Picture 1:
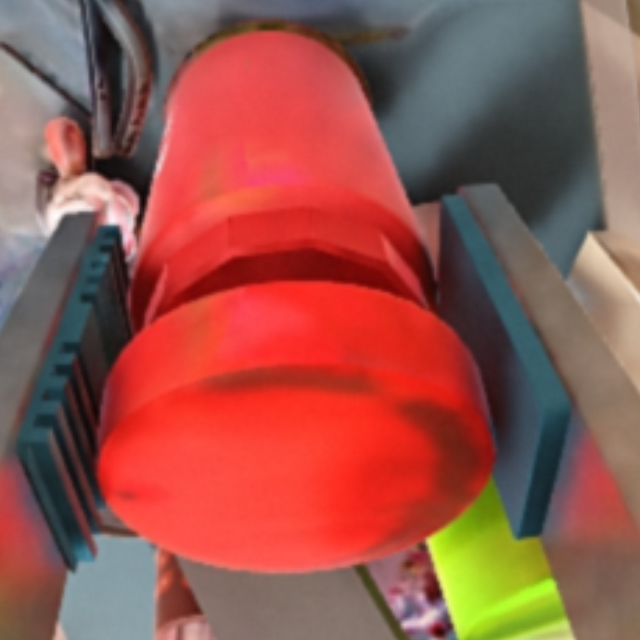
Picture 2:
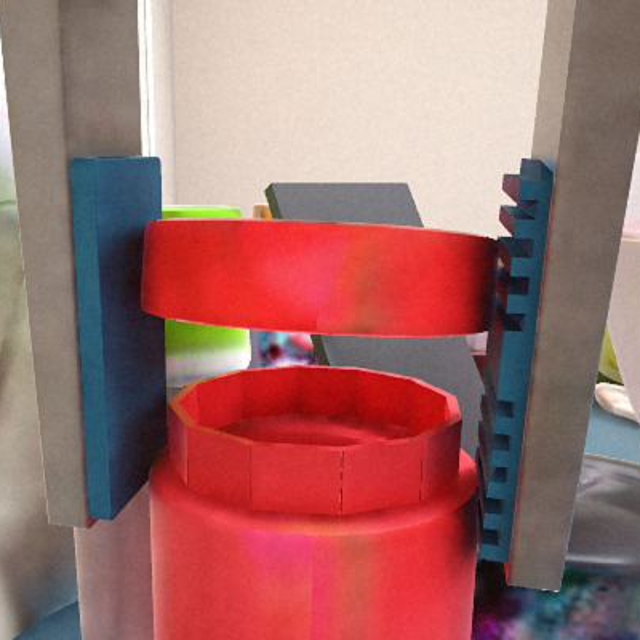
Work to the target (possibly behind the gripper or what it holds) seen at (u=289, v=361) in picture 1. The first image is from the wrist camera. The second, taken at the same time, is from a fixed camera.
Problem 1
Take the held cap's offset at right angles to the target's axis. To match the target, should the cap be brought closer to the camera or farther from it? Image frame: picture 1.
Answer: Farther
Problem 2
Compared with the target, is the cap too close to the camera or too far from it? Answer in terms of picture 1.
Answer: Too close
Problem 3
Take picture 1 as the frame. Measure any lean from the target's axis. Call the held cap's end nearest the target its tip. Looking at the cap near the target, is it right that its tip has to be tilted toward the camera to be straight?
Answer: No
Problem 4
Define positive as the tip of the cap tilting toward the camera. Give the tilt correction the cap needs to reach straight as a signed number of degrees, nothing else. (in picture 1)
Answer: -6
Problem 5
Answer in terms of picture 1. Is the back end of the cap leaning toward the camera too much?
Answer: No
